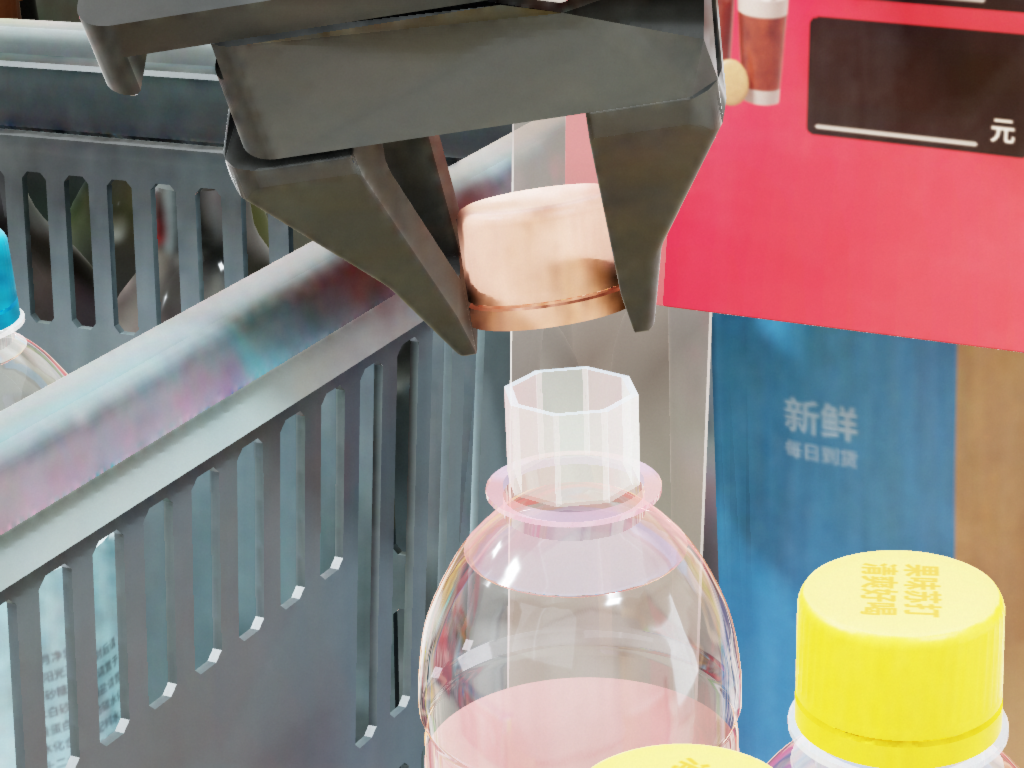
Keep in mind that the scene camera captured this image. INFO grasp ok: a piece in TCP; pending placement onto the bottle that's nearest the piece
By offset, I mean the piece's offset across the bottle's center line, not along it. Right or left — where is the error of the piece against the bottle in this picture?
Left
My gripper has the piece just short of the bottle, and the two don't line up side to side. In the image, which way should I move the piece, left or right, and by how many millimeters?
Right, 2.7 mm
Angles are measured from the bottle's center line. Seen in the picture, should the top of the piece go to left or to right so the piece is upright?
right
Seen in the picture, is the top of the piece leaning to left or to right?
left
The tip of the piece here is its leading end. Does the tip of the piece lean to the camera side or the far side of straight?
It leans to the camera side, by 9°.
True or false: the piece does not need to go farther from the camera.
True
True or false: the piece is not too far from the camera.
False
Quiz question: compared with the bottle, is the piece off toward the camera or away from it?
Away from it
